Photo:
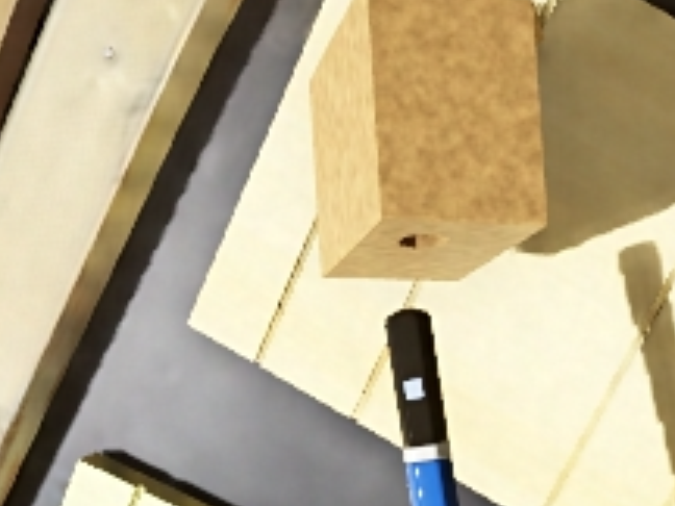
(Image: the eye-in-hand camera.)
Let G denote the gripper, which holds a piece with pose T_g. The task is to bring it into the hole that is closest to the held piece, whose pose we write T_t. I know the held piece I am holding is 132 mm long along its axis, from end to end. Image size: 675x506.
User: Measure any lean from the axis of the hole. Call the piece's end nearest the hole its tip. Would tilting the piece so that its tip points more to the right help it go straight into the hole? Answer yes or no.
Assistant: yes

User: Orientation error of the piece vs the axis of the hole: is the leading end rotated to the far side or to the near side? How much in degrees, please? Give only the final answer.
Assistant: Near side, 5°
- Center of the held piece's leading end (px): (405, 309)
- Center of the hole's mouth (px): (423, 241)
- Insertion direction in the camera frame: [-0.06, -1.00, 0.03]
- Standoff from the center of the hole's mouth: 11.6 mm
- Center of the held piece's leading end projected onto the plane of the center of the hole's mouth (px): (401, 240)
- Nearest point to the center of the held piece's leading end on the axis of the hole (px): (427, 309)
